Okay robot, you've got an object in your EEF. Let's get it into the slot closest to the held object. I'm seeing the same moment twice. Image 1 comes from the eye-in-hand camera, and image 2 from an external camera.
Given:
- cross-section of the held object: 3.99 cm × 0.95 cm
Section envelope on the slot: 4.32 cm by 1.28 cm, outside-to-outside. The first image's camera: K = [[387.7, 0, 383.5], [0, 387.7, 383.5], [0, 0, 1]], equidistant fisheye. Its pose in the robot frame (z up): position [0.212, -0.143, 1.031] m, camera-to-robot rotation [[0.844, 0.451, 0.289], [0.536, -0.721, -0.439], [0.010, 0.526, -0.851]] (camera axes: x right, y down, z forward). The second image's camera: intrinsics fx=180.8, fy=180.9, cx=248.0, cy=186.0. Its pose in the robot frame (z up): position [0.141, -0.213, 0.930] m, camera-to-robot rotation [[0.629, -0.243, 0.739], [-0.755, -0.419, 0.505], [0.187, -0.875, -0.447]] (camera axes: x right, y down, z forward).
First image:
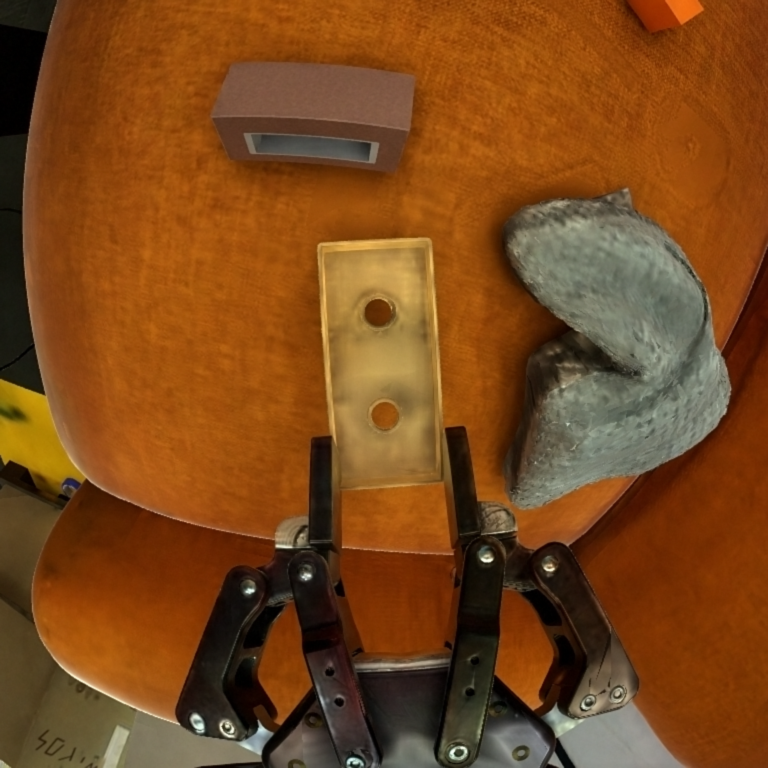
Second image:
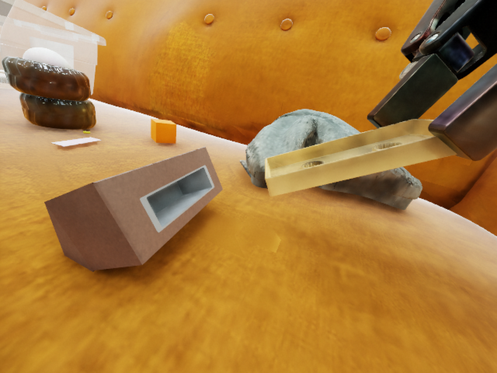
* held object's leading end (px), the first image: (374, 242)
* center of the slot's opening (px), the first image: (310, 146)
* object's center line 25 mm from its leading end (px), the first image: (378, 311)
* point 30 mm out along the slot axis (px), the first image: (296, 218)
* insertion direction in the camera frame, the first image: [0.10, -1.00, 0.01]
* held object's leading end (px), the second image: (267, 174)
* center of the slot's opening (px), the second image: (187, 191)
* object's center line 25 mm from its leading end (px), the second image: (312, 163)
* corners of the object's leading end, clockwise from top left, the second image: (264, 158), (268, 171), (269, 197), (264, 179)
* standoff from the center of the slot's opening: 32.6 mm
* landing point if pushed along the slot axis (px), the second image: (218, 187)
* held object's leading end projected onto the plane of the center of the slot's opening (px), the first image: (383, 167)

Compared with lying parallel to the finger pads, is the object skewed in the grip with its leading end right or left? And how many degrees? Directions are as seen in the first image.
1° right

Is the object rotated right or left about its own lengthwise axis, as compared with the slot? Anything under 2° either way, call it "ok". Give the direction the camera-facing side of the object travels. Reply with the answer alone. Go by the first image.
left

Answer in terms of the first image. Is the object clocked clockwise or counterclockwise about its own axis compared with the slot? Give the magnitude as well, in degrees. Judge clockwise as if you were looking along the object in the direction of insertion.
4° counterclockwise

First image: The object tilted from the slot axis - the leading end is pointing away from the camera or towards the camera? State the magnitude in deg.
3° towards

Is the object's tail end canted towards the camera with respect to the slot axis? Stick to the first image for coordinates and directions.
no

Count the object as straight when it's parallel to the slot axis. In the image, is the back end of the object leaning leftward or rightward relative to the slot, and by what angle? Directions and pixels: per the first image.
Rightward, 10°

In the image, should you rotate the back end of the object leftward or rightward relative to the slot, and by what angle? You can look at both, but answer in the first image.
Leftward, 10°

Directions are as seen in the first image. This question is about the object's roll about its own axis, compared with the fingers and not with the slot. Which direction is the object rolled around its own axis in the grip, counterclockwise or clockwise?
clockwise

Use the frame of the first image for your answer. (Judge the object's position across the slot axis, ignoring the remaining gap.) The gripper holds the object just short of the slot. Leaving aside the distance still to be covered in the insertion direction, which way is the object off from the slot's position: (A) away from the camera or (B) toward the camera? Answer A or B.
A

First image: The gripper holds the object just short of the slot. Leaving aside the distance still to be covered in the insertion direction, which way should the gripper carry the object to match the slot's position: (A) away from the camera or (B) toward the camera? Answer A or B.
B

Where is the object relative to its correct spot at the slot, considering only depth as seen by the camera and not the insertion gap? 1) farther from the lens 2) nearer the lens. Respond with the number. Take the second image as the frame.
1
